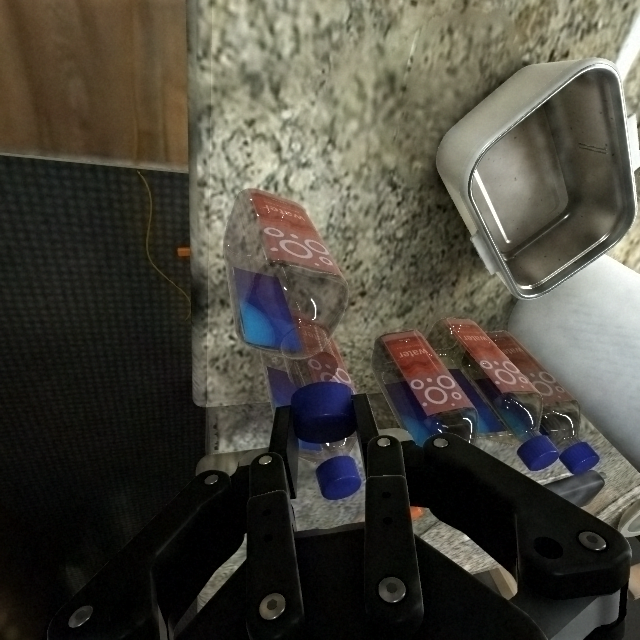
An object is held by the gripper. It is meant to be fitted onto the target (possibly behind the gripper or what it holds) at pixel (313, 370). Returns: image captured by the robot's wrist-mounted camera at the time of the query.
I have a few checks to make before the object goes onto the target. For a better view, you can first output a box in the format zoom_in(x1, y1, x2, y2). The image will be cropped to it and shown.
zoom_in(260, 310, 390, 440)
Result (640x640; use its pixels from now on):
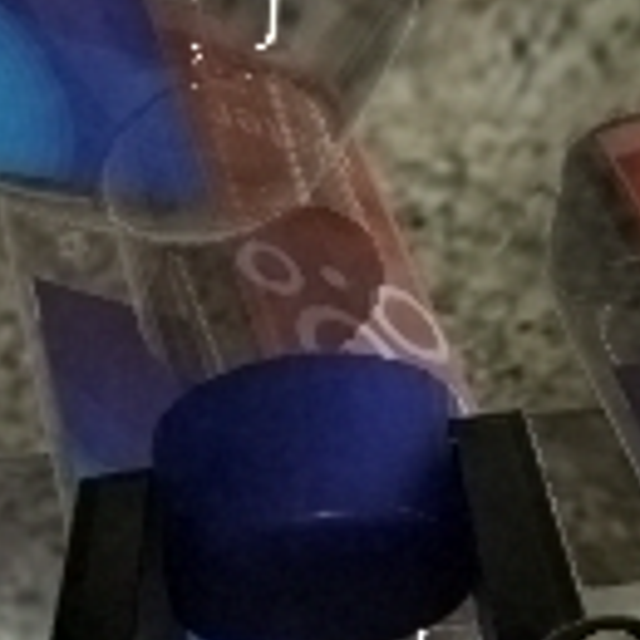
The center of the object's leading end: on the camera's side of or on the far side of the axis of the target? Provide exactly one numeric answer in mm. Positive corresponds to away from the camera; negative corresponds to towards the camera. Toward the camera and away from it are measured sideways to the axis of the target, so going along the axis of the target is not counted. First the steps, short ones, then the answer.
Leading end at [307, 437], target at [264, 299]
Gap along the axis ≈ 14.2 mm
Pushed straight on, it lands at [271, 333]
Its miss has a component of 35.4 px away from the camera
Scale that way ≈ 6.5 px/mm
Offset = 35.4 / 6.5 = 5.4 mm
=> 5.4
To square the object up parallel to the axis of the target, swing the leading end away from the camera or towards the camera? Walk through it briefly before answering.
If it were straight, the object would be seen about 52° from end-on
It's seen about 60° from end-on
Its back end leans 60 - 52 = 8° away from the camera, so its leading end points towards the camera
=> Away
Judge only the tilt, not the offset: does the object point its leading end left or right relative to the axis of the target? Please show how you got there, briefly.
Leading end at [307, 437]
10 mm back along its center line: [318, 529]
If it were straight, that would be at [335, 517]
The difference has a component of 20.6 px left
At about 10.57 px/mm, that's 20.6 / 10.57 = 1.9 mm
Its back end leans asin(1.9 / 10) = 11° that way, so its leading end points right
=> Right
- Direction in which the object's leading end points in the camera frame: [-0.10, -0.75, 0.66]
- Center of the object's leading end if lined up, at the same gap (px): [300, 402]
